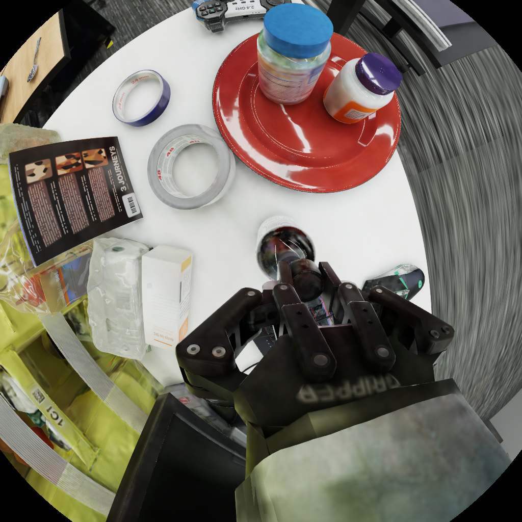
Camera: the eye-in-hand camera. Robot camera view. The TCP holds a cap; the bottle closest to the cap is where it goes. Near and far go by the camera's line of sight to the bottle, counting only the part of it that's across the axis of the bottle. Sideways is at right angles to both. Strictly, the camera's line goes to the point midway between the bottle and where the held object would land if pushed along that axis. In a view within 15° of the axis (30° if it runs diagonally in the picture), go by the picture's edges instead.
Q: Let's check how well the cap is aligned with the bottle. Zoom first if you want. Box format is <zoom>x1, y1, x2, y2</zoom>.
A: <zoom>250, 230, 350, 330</zoom>
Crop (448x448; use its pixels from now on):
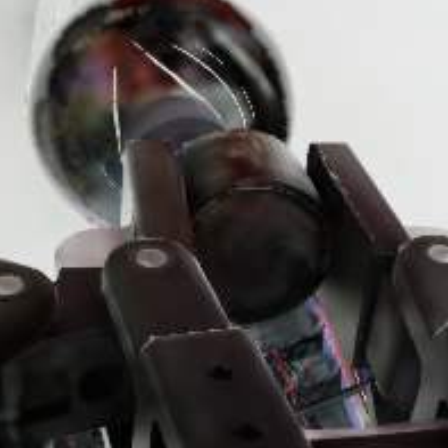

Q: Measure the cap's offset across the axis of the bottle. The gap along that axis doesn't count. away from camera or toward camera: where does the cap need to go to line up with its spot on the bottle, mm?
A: toward camera, 4 mm

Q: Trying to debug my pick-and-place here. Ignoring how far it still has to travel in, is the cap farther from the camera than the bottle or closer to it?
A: Farther

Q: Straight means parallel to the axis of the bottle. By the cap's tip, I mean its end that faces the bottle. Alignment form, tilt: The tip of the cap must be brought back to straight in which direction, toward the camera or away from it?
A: The tip must be brought back 6° away from the camera.
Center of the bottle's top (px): (186, 176)
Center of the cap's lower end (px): (231, 198)
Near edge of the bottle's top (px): (163, 121)
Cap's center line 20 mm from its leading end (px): (253, 258)
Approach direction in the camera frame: [0.00, -0.31, 0.95]
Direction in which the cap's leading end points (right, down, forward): [-0.01, -0.41, 0.91]
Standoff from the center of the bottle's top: 8 mm
